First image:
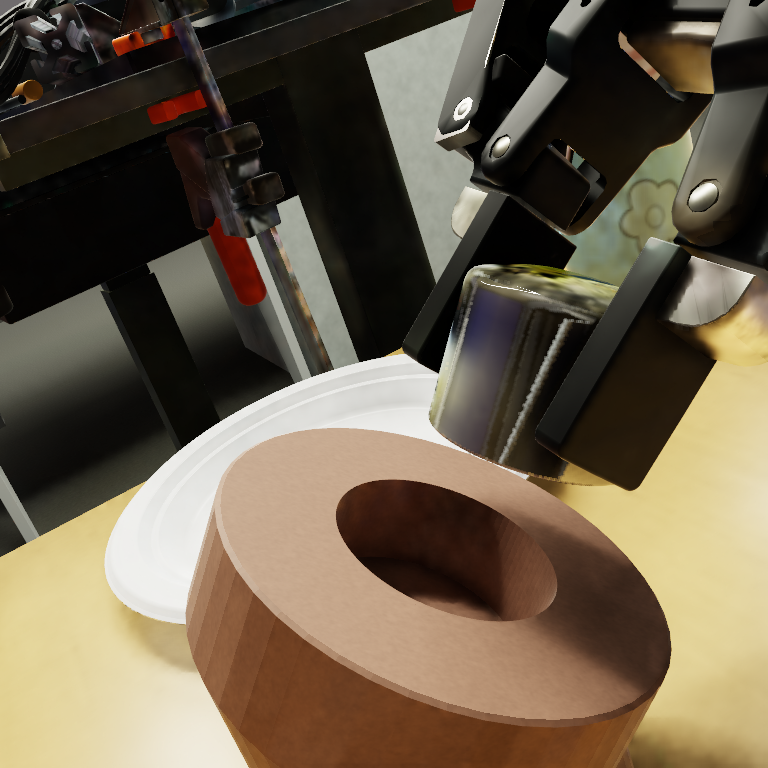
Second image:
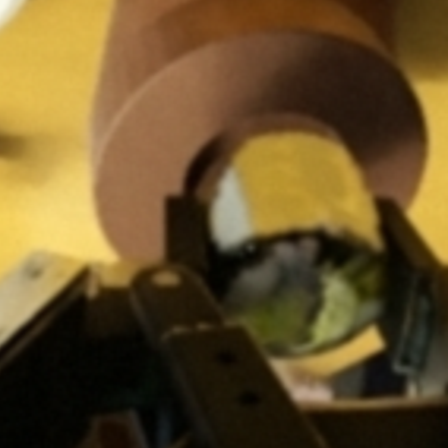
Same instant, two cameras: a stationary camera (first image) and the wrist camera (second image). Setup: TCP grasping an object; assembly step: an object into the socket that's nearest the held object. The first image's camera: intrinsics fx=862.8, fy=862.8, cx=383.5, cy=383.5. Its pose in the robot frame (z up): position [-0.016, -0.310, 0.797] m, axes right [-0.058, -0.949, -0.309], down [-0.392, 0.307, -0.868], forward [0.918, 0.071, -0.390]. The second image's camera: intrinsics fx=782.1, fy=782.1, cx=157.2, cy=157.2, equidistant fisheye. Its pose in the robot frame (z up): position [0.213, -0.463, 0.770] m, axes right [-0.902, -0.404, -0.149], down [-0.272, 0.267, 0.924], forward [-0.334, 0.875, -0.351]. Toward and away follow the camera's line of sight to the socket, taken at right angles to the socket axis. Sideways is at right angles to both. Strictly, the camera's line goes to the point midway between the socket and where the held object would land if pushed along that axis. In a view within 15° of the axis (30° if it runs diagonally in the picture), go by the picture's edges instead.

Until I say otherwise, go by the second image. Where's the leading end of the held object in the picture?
[282, 203]
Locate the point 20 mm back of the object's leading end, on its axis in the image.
[291, 267]
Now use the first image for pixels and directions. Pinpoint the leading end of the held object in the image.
[526, 443]
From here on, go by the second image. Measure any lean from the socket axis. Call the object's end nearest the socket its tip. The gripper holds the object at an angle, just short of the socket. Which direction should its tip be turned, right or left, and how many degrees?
Left, 7.7 degrees
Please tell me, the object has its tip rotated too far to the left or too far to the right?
Too far to the right.
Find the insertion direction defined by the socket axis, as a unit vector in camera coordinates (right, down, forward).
[-0.11, -0.60, 0.79]
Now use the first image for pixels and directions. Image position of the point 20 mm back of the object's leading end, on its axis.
[556, 342]
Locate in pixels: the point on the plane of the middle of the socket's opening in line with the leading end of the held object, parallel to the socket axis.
[489, 533]
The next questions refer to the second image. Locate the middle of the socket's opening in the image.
[267, 185]
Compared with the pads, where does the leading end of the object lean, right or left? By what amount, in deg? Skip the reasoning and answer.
1.3° right
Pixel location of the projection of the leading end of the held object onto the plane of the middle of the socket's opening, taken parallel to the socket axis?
[261, 148]
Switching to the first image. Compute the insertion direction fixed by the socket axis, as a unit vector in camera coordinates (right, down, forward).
[-0.30, 0.88, 0.36]
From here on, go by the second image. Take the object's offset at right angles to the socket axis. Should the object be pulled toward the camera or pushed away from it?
pushed
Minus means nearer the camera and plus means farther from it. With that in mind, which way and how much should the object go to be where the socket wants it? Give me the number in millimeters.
+12.0 mm
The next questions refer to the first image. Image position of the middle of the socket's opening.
[447, 542]
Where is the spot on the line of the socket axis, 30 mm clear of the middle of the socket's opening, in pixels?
[502, 403]
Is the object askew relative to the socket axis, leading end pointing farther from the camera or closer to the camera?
Closer
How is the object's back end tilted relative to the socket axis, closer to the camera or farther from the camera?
Farther
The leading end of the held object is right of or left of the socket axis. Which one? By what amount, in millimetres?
6.7 mm right
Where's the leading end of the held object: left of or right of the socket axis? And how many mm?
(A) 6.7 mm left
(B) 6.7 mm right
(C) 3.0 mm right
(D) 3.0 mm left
B
